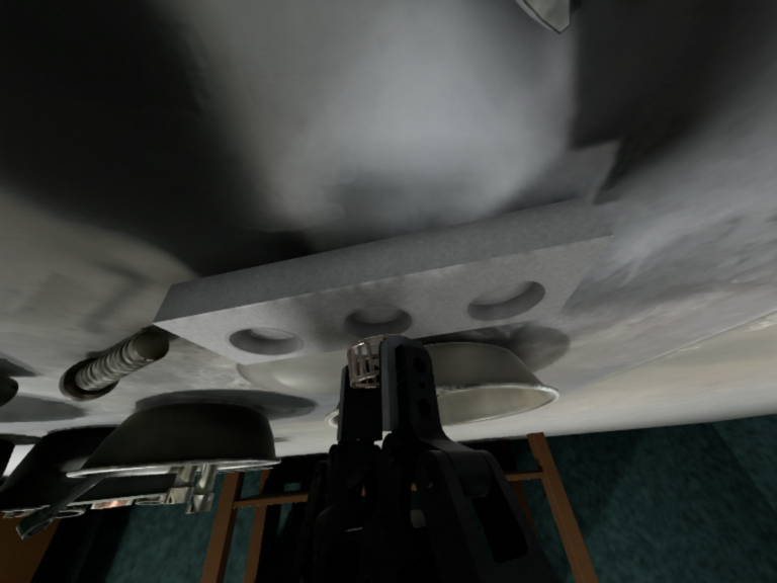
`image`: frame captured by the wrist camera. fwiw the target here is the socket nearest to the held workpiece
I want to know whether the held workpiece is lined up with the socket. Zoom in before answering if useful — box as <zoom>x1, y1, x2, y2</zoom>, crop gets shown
<zoom>320, 280, 450, 410</zoom>
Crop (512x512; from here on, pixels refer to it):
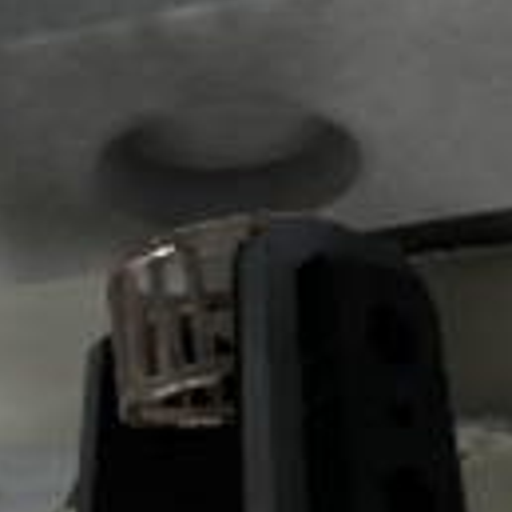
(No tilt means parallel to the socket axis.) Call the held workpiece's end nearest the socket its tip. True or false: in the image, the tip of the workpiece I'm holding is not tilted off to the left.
False
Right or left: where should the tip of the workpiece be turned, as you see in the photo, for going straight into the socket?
right
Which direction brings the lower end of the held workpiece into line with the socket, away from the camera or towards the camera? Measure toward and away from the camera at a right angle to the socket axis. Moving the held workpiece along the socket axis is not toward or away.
towards
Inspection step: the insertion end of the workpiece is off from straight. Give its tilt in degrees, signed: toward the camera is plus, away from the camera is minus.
5°
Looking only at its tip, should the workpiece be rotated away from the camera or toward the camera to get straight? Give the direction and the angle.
Away from the camera, 5°
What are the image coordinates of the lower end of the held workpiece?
[229, 259]
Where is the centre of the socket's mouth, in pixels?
[228, 174]
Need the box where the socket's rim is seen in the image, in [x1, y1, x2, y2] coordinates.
[91, 103, 363, 231]
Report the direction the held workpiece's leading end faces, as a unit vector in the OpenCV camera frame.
[-0.18, -0.86, 0.48]
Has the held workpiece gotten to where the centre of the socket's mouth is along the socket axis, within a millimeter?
no
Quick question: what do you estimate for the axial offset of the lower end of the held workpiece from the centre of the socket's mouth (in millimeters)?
11.6
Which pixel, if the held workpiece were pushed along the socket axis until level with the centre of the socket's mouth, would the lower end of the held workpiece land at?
[225, 181]
